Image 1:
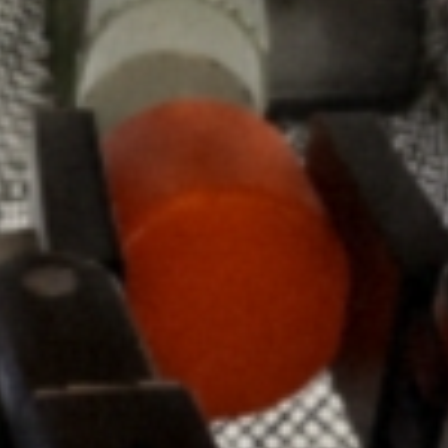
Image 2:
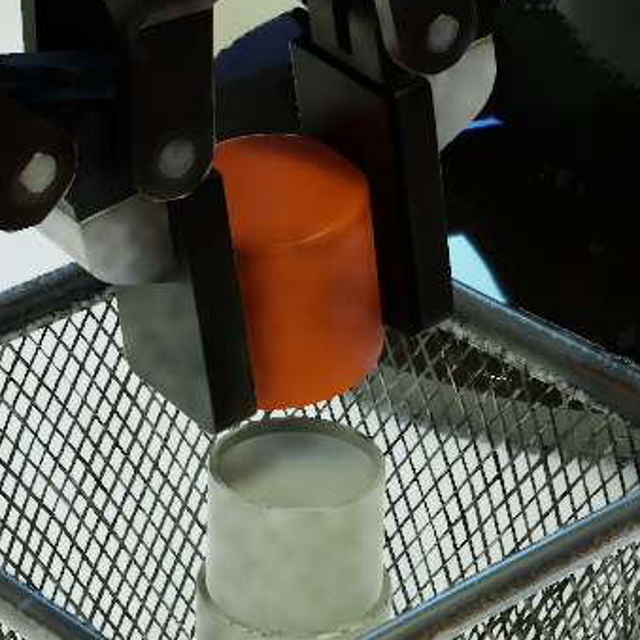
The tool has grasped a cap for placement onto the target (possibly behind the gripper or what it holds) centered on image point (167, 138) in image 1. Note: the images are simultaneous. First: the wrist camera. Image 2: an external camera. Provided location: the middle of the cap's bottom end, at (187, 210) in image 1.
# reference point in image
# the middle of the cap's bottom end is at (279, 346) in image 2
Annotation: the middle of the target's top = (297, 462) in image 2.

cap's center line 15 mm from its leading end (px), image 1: (207, 267)
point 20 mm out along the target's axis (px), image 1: (162, 208)
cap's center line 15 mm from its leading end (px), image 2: (269, 254)
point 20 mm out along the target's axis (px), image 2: (300, 333)
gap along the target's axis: 18.6 mm
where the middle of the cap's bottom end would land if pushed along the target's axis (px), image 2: (276, 466)
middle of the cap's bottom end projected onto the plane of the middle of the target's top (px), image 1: (189, 145)
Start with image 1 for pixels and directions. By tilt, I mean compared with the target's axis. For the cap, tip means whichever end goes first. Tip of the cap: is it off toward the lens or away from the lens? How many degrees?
Away from the lens, 2°
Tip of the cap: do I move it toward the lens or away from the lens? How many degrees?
Toward the lens, 2°
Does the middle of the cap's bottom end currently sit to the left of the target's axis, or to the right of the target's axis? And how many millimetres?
right, 2.8 mm
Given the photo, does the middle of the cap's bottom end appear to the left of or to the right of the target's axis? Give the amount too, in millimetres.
right, 2.8 mm
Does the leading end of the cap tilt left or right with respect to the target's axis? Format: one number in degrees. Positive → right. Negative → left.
-9
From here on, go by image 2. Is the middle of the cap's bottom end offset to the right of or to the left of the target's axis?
left
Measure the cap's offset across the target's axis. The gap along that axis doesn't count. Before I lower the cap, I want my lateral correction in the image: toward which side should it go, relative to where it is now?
The right.
